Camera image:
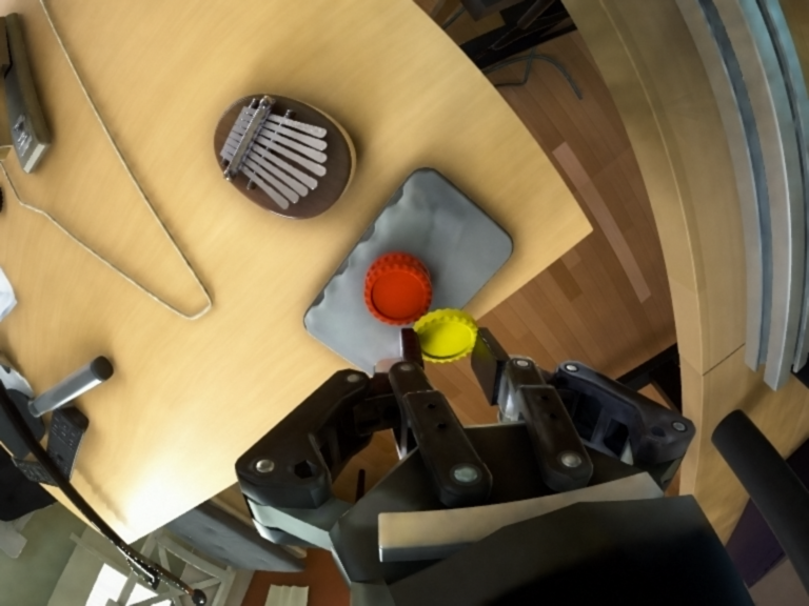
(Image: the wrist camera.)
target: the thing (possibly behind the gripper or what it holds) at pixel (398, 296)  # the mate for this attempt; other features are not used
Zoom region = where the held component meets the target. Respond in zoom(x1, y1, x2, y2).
zoom(310, 180, 590, 460)
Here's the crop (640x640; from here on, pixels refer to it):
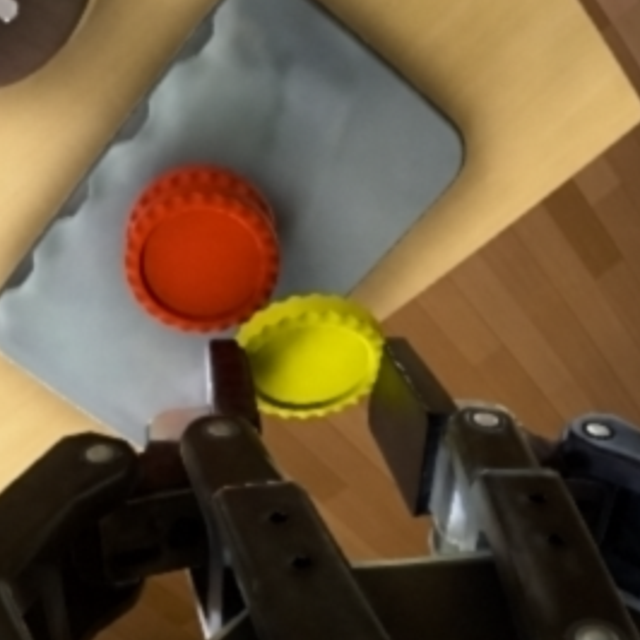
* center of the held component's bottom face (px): (307, 348)
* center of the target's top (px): (202, 266)
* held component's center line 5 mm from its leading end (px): (310, 366)
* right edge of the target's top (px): (280, 260)
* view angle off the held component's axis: 48°
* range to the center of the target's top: 16.8 cm
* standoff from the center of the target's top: 6 mm
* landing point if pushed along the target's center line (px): (304, 333)

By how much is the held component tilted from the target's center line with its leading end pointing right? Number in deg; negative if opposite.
-2

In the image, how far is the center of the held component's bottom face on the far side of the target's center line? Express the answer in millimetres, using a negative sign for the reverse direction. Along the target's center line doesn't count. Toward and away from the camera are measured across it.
18

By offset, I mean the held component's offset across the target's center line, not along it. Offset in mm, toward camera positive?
-18 mm

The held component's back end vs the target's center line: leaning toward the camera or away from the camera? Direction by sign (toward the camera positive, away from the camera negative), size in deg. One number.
-16

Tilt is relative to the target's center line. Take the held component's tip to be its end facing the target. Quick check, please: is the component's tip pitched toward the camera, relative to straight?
Yes
